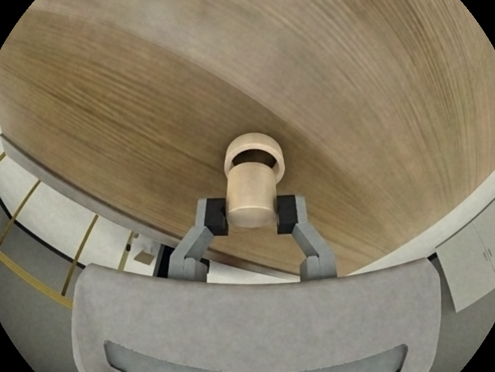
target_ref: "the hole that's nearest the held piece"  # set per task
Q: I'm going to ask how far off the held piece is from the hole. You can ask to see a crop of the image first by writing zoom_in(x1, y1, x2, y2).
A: zoom_in(190, 120, 300, 230)
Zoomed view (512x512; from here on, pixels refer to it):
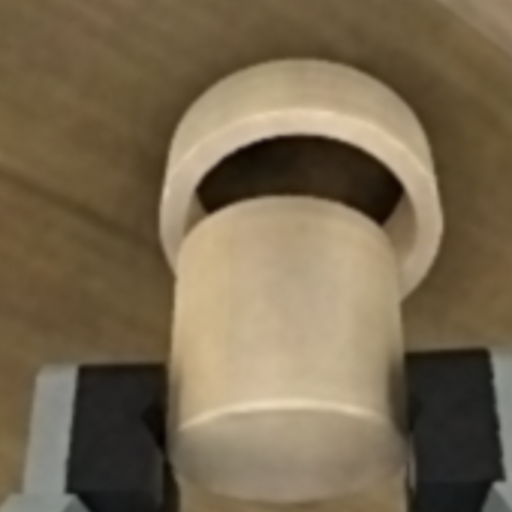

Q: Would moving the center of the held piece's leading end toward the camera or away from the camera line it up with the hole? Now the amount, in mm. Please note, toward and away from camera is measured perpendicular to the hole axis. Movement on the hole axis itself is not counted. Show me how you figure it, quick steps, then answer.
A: Leading end at [286, 261], hole at [300, 233]
Gap along the axis ≈ 7.2 mm
Pushed straight in, it lands at [286, 228]
Its miss has a component of 4.5 px toward the camera
Scale that way ≈ 5.51 px/mm
Offset = 4.5 / 5.51 = 0.8 mm
So: away, 0.8 mm

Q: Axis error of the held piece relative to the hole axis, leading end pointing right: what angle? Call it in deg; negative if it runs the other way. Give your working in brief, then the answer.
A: Leading end at [286, 261]
20 mm back along its center line: [287, 394]
If it were straight, that would be at [285, 372]
The difference has a component of 2.5 px right
At about 8.27 px/mm, that's 2.5 / 8.27 = 0.3 mm
Its back end leans asin(0.3 / 20) = 1° that way, so its leading end points left
So: -1

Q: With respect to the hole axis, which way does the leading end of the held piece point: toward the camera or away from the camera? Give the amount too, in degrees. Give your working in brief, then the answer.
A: If it were straight, the held piece would be seen about 41° from end-on
It's seen about 54° from end-on
Its back end leans 54 - 41 = 13° away from the camera, so its leading end points toward the camera
So: toward, 13°

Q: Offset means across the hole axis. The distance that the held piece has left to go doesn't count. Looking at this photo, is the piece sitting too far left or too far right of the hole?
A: It's sitting too far left.

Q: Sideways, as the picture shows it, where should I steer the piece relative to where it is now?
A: Further right
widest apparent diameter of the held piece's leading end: 216 px
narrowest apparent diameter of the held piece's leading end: 127 px
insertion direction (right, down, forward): [0.02, -0.69, 0.72]
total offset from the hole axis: 2.1 mm
